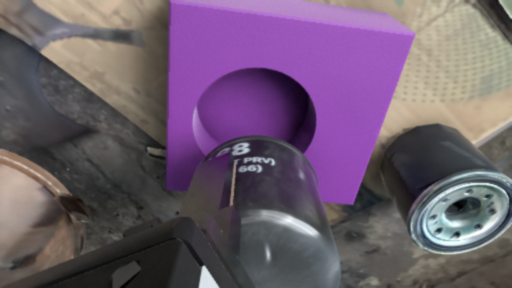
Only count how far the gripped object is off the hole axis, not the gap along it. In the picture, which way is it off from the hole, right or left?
left

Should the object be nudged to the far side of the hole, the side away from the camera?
No

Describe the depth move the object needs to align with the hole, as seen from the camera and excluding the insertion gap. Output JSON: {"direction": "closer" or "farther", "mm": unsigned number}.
{"direction": "closer", "mm": 26}

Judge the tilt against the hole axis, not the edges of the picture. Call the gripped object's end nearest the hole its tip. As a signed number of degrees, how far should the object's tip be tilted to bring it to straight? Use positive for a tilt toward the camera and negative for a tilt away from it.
+8.1°

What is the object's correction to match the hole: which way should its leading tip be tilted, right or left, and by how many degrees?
Left, 1.5 degrees

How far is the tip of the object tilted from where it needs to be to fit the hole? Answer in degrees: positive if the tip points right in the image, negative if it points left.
+1.5°
